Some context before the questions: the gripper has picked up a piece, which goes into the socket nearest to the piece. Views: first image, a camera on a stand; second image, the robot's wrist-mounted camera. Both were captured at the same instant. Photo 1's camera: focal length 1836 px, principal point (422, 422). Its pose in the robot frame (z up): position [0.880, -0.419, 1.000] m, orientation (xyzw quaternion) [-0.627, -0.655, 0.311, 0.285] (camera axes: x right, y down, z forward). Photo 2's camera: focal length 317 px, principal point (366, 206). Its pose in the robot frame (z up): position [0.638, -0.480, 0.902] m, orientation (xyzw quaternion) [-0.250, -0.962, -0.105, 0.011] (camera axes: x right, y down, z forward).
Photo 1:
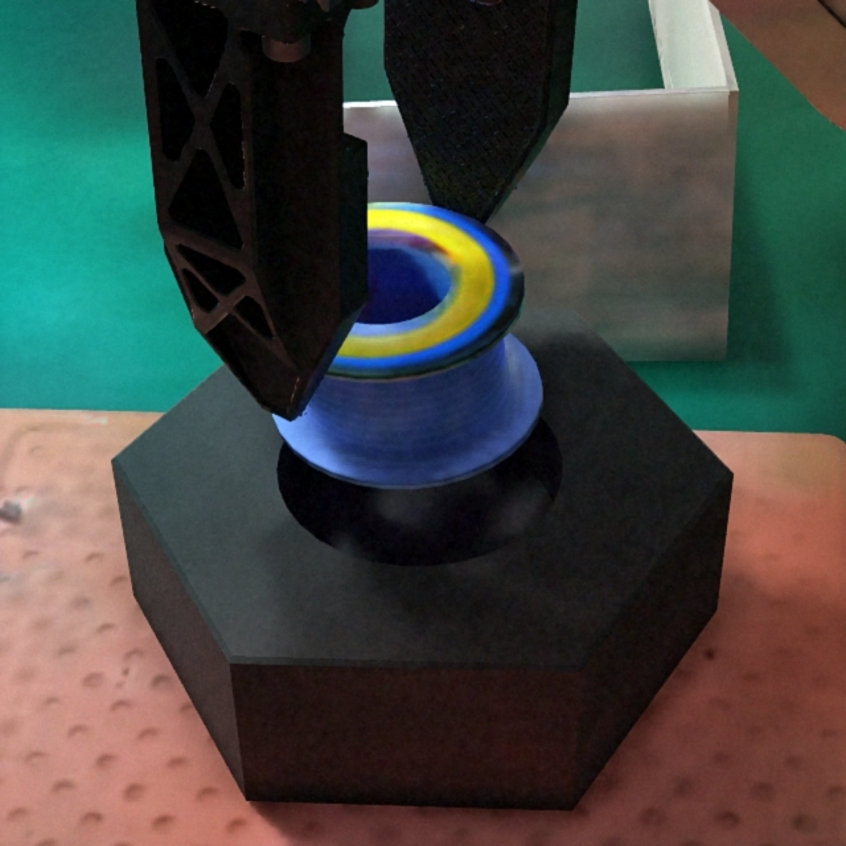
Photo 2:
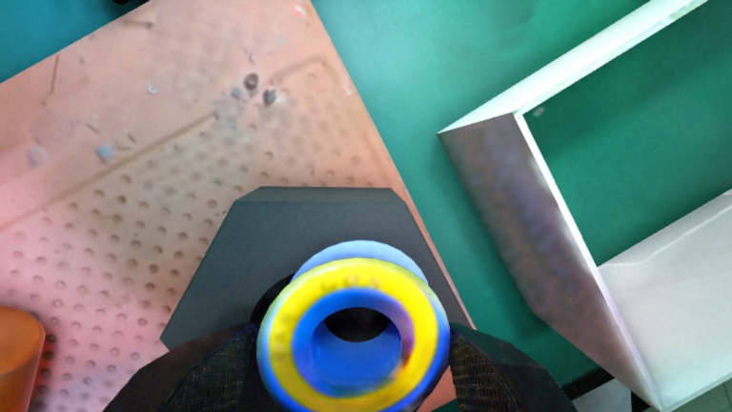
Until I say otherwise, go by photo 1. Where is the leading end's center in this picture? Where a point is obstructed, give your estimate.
(406, 396)
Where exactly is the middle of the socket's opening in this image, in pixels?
(419, 463)
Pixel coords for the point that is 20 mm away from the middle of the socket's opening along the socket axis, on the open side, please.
(417, 360)
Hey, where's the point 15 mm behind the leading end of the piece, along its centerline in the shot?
(402, 320)
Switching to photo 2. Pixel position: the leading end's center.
(358, 309)
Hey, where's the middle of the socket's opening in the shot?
(322, 335)
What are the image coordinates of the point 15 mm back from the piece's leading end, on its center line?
(361, 340)
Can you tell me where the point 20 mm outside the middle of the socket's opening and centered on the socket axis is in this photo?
(317, 385)
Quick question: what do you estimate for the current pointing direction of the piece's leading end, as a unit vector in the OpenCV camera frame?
[-0.07, -0.18, 0.98]
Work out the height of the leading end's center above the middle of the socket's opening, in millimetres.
2
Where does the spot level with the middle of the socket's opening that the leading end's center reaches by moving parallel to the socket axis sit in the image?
(358, 306)
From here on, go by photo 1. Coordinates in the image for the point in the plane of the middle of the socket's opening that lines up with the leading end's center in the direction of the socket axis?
(407, 405)
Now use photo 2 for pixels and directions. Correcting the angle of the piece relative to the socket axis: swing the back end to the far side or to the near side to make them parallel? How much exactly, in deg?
1.1° to the far side
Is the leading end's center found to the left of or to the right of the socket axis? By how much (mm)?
11 mm right
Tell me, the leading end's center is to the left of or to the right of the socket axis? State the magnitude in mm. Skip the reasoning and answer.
11 mm right
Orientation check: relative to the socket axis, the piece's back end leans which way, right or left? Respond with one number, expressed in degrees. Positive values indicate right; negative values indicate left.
-0.3
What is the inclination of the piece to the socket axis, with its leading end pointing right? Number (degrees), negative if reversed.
0.3
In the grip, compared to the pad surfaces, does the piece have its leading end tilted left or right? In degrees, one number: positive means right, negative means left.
-2.1
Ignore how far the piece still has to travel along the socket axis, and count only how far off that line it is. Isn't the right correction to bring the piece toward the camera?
No
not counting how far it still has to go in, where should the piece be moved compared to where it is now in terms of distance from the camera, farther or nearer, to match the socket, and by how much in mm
farther, 9 mm
